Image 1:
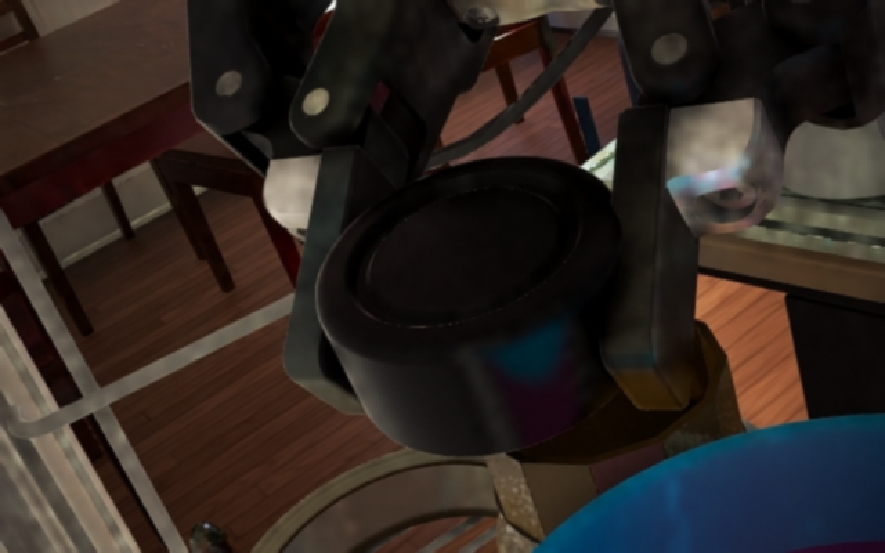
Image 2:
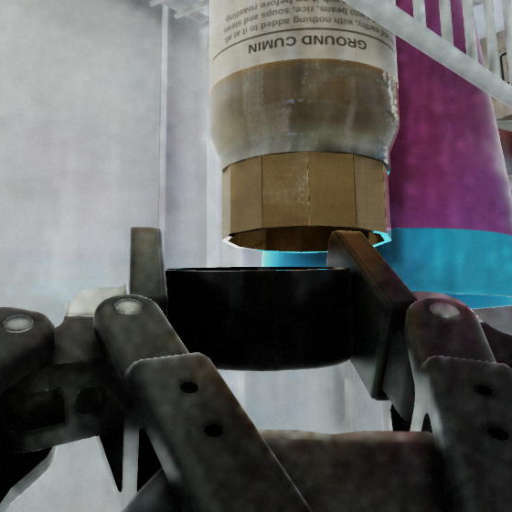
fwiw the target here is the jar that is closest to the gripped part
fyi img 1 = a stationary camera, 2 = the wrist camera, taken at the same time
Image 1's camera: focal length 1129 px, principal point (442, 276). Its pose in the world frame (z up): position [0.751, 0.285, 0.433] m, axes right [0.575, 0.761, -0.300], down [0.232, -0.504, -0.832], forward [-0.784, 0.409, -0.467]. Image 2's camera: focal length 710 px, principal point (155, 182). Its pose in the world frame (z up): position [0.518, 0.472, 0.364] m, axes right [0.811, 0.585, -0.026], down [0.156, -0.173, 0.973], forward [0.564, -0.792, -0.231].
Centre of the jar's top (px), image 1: (594, 377)
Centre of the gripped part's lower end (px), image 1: (500, 345)
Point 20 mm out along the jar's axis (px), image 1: (559, 261)
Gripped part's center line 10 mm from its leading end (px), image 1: (481, 294)
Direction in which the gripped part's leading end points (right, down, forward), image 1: [0.30, 0.76, 0.58]
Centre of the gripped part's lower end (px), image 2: (250, 268)
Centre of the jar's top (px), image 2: (305, 241)
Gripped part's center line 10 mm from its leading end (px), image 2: (251, 313)
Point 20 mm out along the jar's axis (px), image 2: (307, 330)
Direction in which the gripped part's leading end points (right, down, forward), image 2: [-0.01, -0.99, 0.10]
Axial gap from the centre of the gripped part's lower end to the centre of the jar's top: 6.6 mm
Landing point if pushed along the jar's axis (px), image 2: (250, 239)
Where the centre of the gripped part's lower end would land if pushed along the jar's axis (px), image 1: (512, 380)
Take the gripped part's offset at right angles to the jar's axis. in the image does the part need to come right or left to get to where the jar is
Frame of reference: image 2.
right
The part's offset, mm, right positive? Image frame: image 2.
-12.5 mm
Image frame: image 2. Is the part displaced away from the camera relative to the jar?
No
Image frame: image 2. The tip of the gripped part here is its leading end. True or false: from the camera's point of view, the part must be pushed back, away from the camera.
True
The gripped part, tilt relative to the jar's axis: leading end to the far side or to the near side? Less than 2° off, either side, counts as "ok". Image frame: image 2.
Near side
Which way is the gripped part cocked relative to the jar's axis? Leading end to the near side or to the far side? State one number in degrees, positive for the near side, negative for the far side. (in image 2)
+8
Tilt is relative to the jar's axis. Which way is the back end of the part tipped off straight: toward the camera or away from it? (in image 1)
The back end is tipped toward the camera.
